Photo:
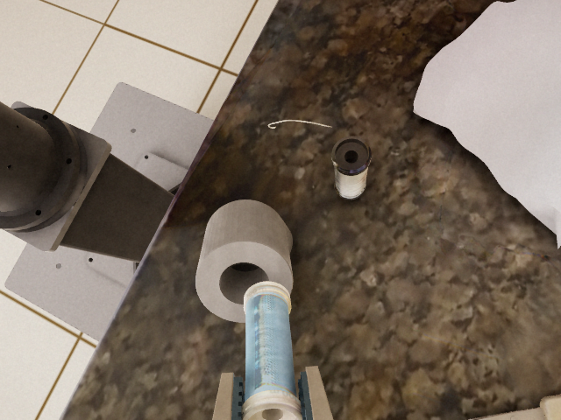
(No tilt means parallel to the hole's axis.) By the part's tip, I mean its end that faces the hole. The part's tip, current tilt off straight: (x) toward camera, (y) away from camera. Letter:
x
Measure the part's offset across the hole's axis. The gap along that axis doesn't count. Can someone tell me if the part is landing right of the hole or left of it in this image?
It's landing right of it.
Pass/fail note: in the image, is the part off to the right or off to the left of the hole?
Off to the right
